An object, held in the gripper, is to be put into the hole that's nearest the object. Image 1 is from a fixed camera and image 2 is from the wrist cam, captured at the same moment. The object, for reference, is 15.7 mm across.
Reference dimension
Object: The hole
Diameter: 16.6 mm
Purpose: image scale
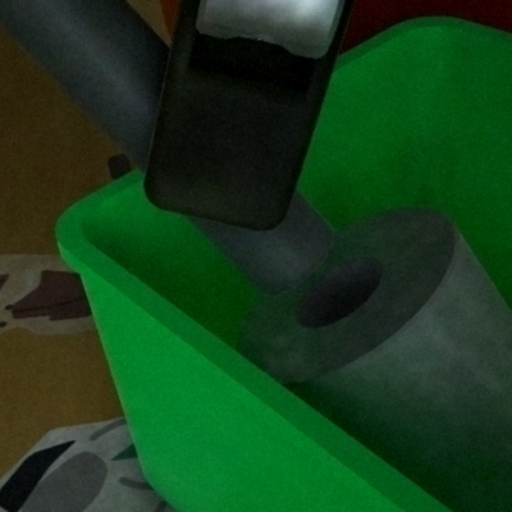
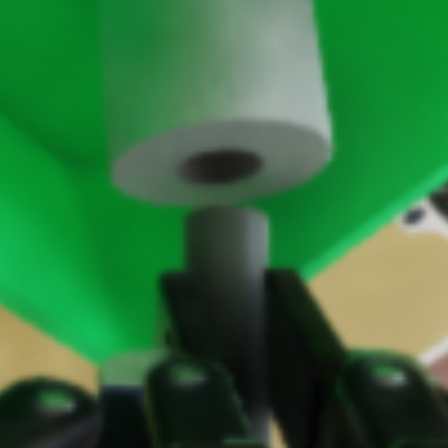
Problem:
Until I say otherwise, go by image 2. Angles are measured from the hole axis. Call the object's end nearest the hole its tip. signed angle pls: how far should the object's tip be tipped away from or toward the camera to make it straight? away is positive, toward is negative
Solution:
+5°
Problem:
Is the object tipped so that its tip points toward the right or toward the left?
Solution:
Its tip points toward the right.
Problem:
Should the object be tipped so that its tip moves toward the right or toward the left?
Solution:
Its tip should move toward the left.
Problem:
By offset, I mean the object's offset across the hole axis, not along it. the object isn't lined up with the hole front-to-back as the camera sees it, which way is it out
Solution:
back, away from the camera
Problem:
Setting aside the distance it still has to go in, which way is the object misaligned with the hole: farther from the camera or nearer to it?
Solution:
Farther
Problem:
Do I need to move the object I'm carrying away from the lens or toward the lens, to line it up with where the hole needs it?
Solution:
I need to move it toward the lens.
